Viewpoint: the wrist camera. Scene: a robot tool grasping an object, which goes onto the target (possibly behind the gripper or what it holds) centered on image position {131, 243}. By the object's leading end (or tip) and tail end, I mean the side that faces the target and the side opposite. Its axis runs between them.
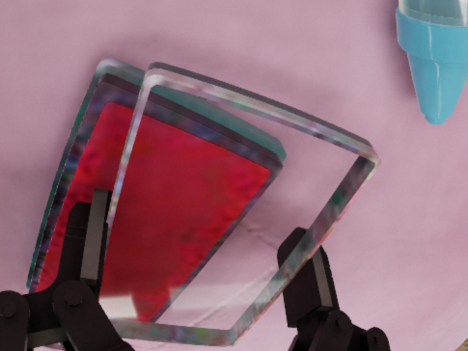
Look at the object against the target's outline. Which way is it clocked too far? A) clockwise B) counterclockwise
B

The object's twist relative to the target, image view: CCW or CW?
CCW

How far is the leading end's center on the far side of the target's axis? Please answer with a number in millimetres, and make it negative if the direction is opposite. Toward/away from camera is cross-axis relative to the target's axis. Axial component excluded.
-8

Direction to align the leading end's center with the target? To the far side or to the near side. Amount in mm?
far side, 8 mm

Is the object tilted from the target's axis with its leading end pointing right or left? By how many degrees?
right, 0.6°

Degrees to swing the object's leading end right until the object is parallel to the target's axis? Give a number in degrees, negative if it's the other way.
-0.6

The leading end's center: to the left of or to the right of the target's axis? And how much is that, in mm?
right, 30 mm

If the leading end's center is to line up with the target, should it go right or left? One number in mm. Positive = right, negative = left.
-30
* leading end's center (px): (205, 244)
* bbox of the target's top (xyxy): [25, 80, 291, 329]
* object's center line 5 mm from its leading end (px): (206, 254)
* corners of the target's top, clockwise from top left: (97, 80), (291, 164), (153, 329), (25, 300)
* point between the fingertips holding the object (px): (205, 217)
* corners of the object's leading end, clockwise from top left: (147, 59), (379, 138), (233, 332), (89, 317)
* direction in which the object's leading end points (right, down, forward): [-0.11, -0.75, 0.65]
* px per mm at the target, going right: 2.4
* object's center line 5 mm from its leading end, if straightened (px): (206, 254)
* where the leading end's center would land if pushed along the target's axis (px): (203, 228)
